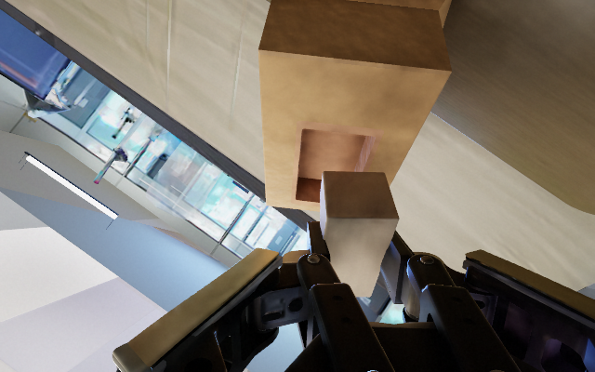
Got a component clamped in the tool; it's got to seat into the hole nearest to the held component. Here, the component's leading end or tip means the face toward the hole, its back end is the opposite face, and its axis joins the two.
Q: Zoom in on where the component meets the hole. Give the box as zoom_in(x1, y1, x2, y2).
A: zoom_in(210, 100, 450, 340)
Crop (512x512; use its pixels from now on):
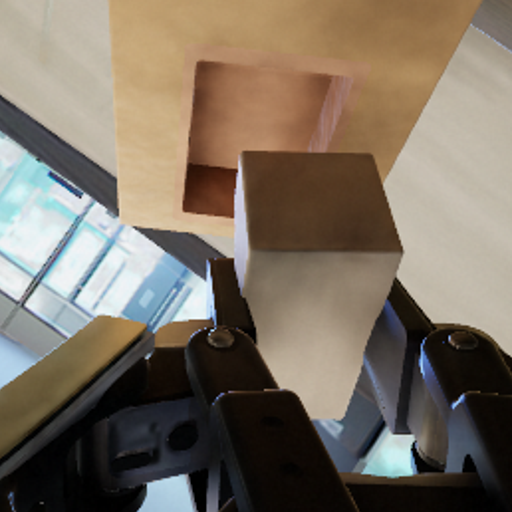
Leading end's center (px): (287, 246)
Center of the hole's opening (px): (254, 155)
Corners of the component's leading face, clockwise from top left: (239, 148), (374, 151), (325, 323), (219, 321)
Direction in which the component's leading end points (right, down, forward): [-0.01, -0.67, 0.74]
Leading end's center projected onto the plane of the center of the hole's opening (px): (289, 172)
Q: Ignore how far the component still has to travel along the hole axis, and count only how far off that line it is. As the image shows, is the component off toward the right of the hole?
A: Yes
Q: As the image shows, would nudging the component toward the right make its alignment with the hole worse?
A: Yes
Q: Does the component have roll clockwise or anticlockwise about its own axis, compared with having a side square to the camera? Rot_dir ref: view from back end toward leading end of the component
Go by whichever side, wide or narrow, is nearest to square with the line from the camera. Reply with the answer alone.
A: Clockwise
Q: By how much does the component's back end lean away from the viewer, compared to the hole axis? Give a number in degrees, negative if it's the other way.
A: -15
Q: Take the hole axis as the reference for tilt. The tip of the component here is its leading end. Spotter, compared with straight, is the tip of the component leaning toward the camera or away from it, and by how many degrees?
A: Away from the camera, 15°
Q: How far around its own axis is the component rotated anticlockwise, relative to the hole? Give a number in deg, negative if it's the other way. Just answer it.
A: 1
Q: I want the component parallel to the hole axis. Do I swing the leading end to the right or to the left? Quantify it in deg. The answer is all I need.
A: Right, 7 degrees
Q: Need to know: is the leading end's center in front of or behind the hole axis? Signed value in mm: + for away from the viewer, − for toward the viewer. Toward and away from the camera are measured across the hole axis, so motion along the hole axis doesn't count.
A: 7.2
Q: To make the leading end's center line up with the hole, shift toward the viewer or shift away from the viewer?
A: Toward
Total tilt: 16 degrees
